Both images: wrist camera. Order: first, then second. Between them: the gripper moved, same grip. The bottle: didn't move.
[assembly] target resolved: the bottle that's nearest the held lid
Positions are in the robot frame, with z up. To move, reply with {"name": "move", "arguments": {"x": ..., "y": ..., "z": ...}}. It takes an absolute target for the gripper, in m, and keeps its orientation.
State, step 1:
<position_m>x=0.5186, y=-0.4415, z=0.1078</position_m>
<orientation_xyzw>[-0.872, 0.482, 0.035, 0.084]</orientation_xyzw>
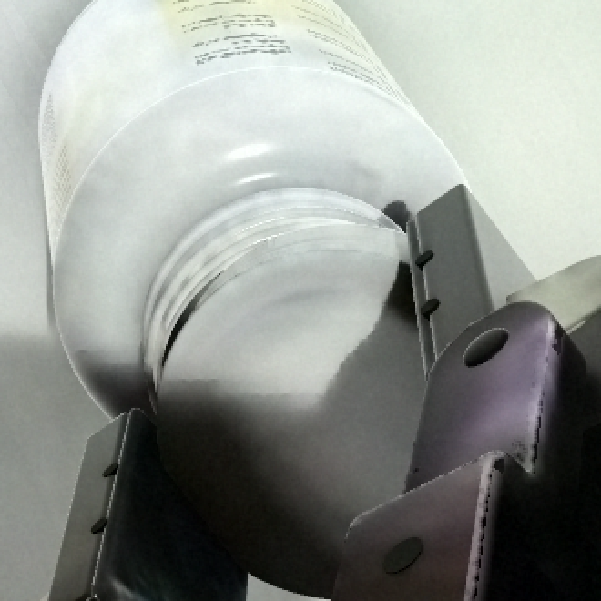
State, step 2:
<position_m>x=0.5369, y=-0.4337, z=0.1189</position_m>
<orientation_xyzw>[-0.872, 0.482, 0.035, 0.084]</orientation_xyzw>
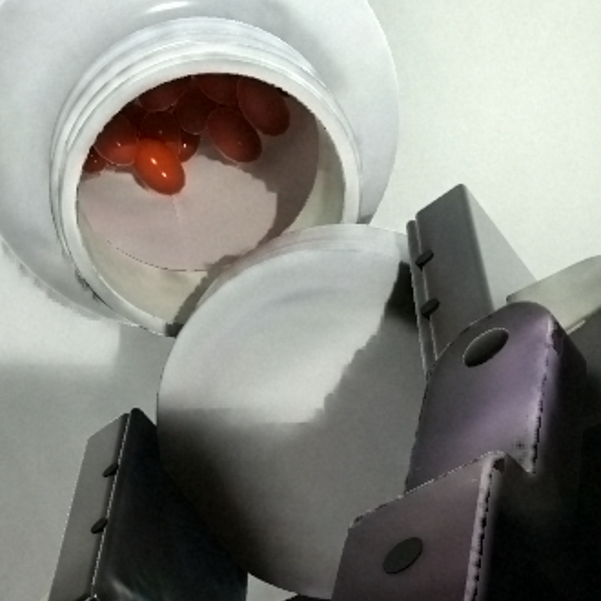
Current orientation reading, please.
[-0.872, 0.482, 0.035, 0.084]

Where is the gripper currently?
x=0.5369, y=-0.4337, z=0.1189

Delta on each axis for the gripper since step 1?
x=0.0183, y=0.0078, z=0.0111
